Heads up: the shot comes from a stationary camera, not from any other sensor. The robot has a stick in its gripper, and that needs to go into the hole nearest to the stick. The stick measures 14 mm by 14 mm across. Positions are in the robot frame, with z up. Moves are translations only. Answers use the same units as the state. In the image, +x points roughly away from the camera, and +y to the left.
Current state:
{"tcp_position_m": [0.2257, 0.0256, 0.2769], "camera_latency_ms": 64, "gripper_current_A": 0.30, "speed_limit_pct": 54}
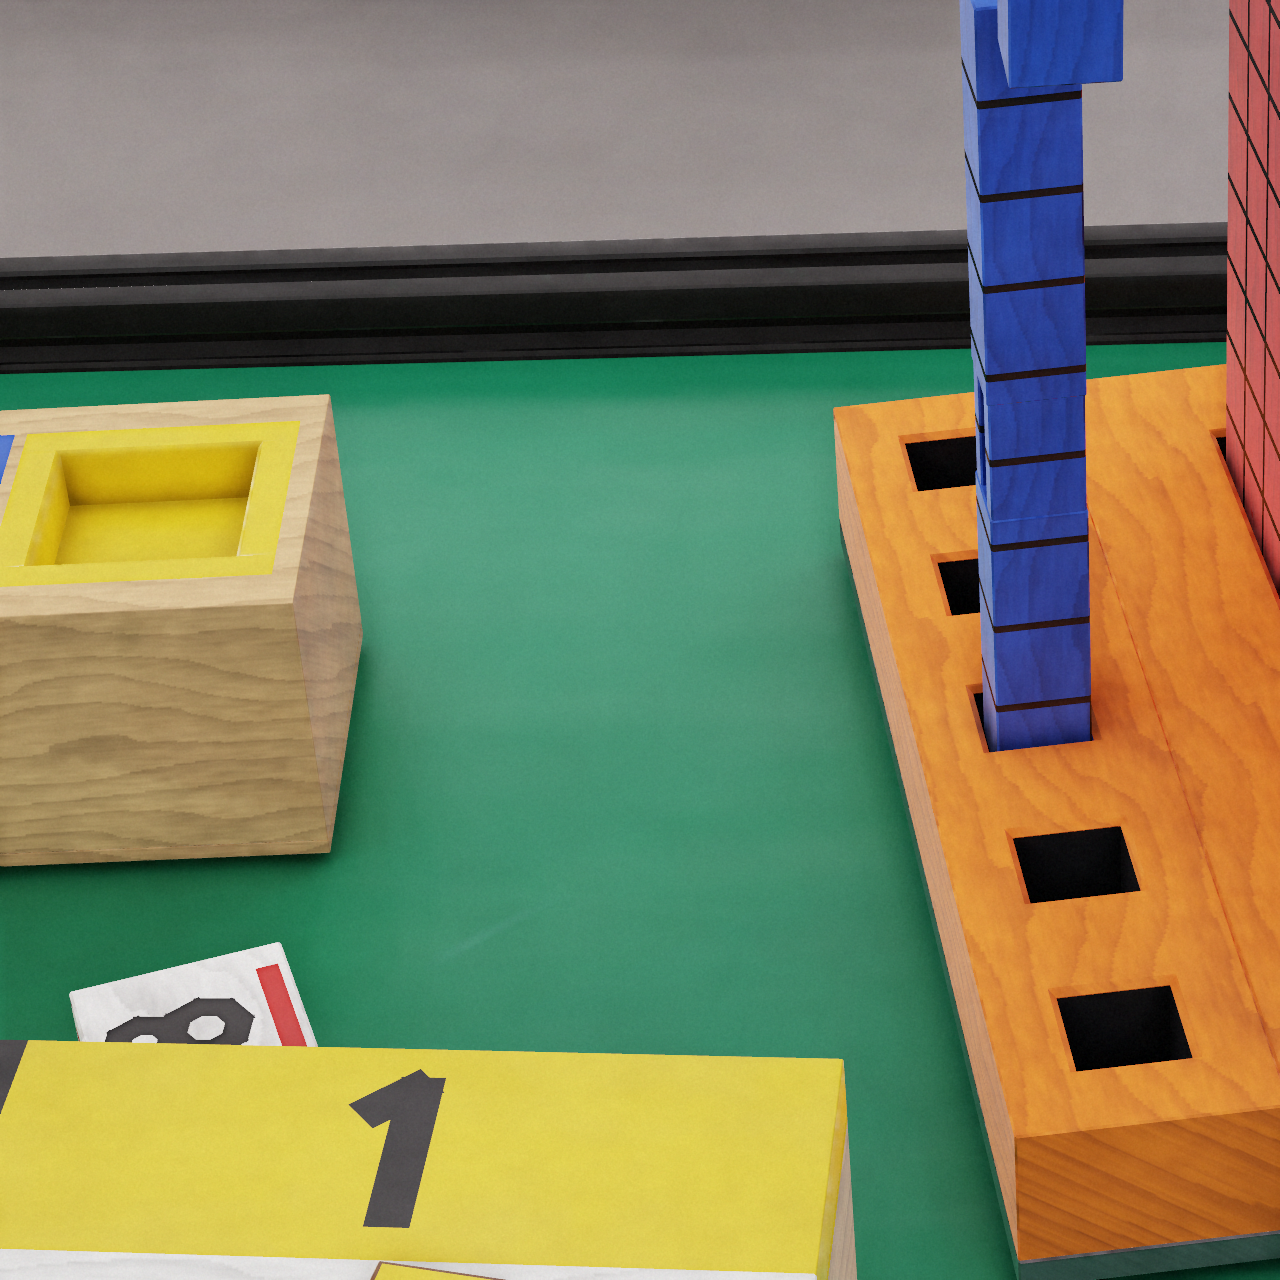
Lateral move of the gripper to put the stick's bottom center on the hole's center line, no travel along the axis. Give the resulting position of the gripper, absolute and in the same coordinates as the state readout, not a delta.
[0.2229, 0.0257, 0.2769]

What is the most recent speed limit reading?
54%

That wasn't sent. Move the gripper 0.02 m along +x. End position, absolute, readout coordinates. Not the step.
[0.2457, 0.0256, 0.2769]
